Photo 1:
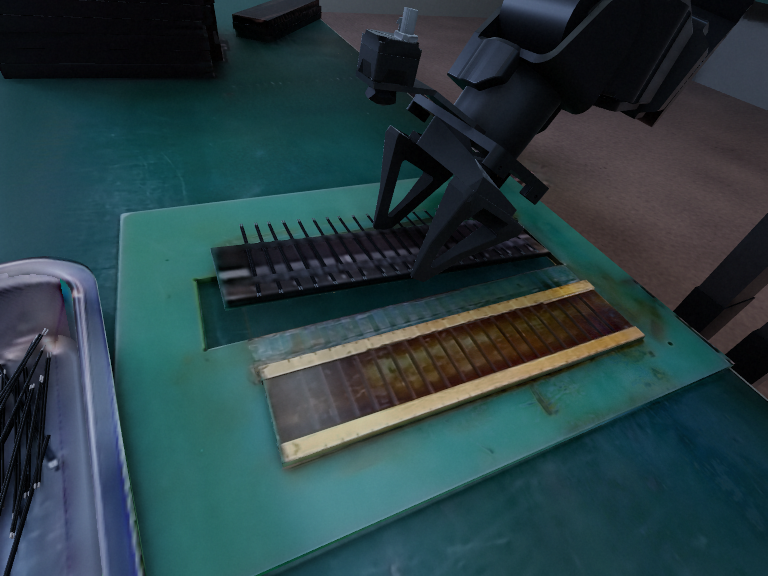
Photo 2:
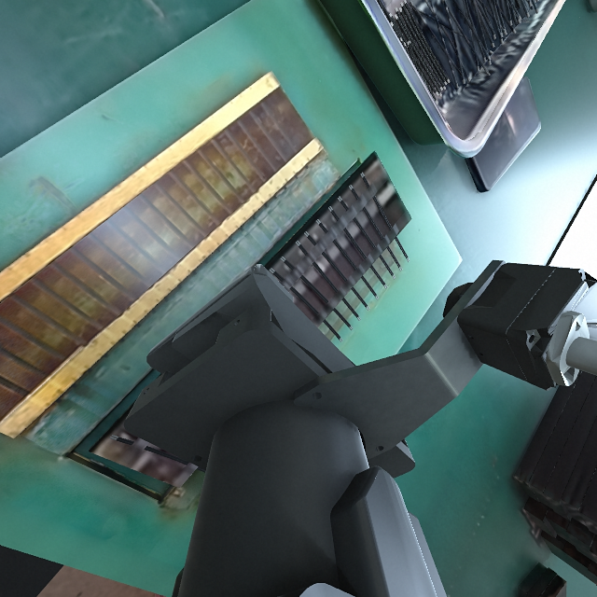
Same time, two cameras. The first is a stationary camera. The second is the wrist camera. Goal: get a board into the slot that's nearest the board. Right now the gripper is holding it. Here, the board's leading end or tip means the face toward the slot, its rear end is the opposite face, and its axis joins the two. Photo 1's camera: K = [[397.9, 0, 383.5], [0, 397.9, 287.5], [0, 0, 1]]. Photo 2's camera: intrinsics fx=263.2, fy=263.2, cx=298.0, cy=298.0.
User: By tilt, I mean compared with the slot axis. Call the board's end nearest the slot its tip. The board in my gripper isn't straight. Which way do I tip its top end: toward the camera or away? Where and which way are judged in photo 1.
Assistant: Toward the camera.
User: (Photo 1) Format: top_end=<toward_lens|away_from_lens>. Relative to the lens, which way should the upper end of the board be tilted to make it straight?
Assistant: top_end=toward_lens
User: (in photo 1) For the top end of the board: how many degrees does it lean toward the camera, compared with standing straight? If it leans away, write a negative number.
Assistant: -7°
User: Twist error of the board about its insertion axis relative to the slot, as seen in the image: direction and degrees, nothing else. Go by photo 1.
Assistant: counterclockwise 2°
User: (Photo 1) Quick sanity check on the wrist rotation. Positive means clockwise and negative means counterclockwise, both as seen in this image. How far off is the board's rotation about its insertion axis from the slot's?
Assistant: -2°
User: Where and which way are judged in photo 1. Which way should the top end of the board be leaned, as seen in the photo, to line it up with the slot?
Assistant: Left
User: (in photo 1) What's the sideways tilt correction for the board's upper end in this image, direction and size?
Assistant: Left, 2°
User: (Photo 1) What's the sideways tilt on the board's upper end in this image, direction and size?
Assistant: Right, 2°
